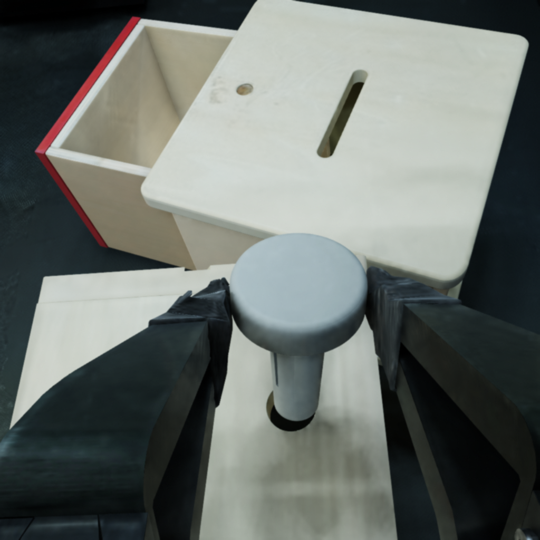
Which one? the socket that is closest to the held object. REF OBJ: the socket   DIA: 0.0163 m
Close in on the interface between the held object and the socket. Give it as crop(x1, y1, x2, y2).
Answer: crop(200, 280, 410, 490)
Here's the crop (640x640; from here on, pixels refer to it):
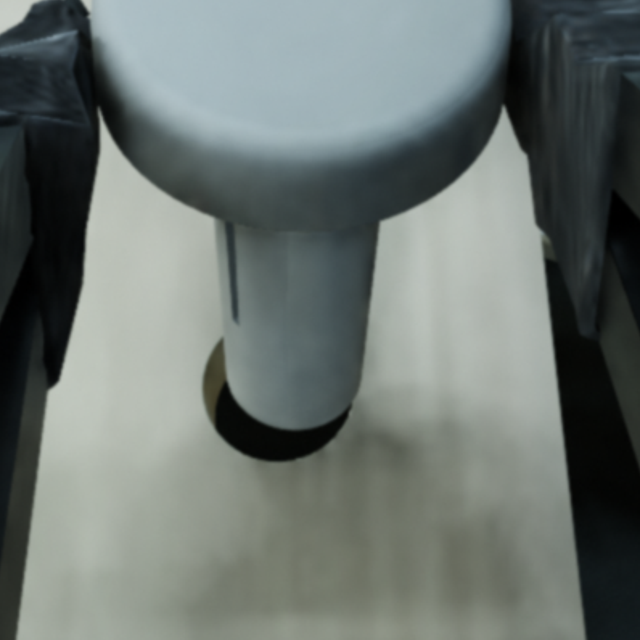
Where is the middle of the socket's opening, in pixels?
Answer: (278, 385)
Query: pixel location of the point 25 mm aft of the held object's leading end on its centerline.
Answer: (296, 221)
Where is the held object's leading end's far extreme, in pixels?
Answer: (277, 316)
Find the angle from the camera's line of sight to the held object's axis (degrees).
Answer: 32°
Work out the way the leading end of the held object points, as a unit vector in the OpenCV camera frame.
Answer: [0.02, 0.71, 0.71]
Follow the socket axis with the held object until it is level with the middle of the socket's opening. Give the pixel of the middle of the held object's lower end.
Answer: (301, 403)
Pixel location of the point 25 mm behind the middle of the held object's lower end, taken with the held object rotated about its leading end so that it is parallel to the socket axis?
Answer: (273, 285)
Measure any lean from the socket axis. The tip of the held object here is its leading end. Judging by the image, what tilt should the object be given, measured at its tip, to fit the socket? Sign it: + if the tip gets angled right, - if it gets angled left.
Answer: 8°
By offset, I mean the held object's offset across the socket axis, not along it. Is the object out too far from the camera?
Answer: No
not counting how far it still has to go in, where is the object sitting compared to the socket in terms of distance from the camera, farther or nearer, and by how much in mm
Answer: nearer, 3 mm
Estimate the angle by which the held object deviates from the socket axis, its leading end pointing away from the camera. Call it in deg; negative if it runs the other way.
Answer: -13
